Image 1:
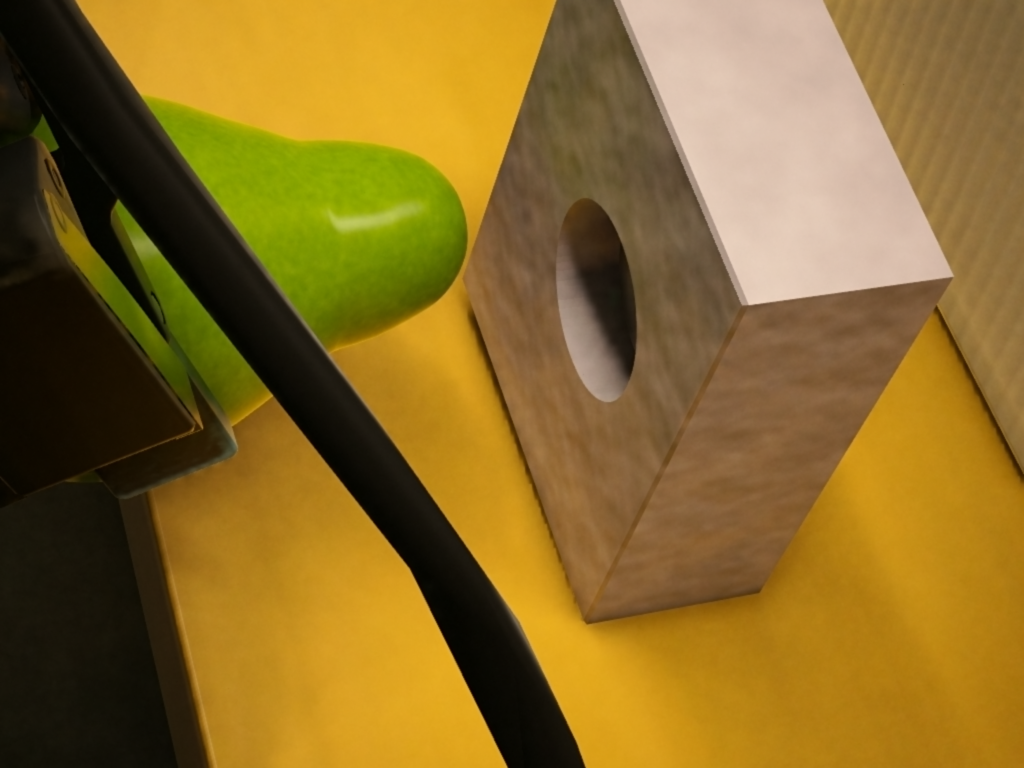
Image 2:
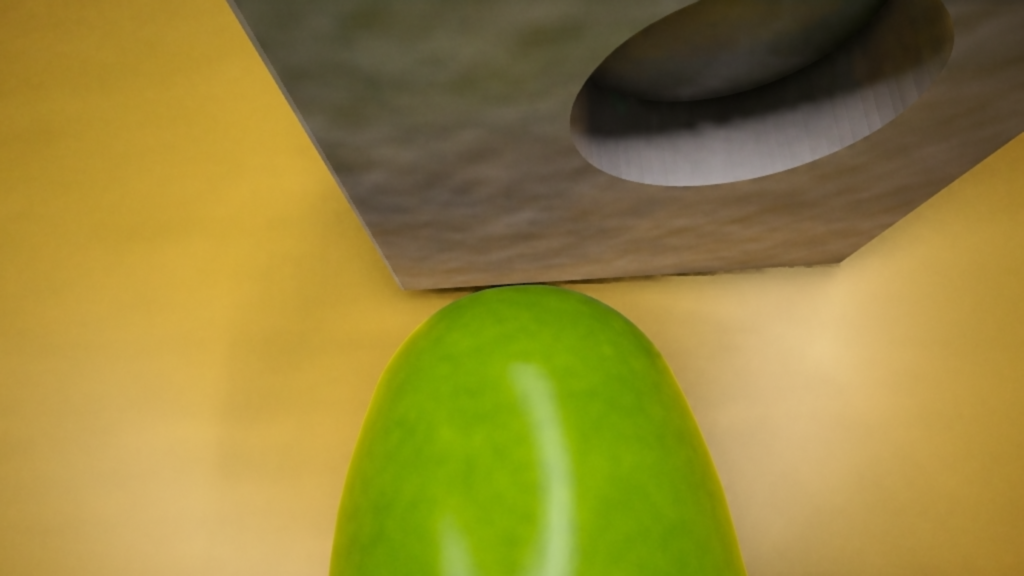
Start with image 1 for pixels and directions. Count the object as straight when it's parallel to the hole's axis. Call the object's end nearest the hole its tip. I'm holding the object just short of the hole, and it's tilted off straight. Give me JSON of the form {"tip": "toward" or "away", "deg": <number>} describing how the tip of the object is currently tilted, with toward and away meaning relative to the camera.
{"tip": "toward", "deg": 4.2}
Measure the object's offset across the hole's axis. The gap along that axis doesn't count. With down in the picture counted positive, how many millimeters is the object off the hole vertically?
-16.7 mm
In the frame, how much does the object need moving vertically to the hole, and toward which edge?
16.7 mm, toward the bottom edge
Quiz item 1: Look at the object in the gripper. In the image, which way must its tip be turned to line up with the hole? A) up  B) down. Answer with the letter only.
B
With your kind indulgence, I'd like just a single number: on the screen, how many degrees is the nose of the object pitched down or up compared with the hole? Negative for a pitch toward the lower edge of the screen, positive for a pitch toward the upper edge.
+2.6°
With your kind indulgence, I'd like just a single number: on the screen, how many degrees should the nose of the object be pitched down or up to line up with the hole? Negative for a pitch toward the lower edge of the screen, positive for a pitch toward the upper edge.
-2.6°
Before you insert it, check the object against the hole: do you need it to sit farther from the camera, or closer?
Closer
